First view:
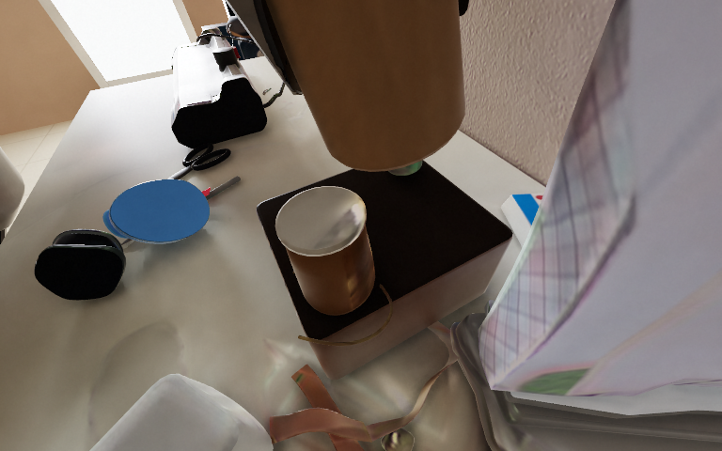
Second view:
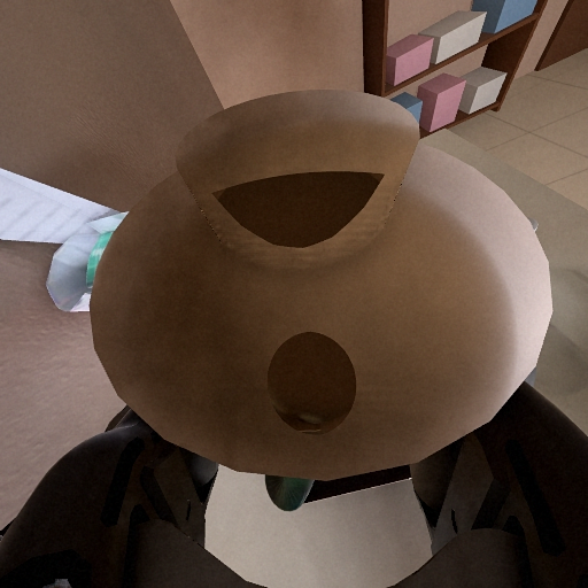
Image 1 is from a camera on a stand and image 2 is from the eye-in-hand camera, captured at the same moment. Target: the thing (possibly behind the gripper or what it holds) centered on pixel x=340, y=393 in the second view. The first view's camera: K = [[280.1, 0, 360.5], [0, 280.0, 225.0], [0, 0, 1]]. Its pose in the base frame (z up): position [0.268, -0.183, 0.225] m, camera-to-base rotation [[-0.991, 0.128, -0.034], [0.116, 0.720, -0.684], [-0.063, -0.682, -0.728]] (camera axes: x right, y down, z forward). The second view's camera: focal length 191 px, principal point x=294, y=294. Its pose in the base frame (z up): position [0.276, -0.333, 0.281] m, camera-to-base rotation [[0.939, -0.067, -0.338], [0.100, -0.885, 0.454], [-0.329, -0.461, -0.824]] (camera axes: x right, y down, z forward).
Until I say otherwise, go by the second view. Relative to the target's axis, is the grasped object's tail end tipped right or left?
right
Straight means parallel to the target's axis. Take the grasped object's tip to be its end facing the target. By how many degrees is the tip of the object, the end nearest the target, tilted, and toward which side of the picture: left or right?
14.3° to the left
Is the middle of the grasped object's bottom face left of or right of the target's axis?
left
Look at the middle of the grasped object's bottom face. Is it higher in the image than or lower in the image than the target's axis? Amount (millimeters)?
higher, 16 mm
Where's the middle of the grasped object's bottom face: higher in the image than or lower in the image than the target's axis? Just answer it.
higher
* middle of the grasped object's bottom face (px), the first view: x=392, y=126
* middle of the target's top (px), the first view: x=373, y=217
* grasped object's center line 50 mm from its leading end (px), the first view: x=364, y=13
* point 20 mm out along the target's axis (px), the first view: x=373, y=197
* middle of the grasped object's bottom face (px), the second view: x=309, y=362
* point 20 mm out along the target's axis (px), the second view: x=337, y=392
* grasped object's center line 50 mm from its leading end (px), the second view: x=307, y=339
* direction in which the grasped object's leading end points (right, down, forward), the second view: [0.09, 0.51, 0.86]
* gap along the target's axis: 79 mm
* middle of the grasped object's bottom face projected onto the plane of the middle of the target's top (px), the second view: x=330, y=375
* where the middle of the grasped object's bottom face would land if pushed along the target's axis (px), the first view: x=390, y=229
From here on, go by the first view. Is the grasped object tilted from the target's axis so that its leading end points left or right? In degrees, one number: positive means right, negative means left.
13.4
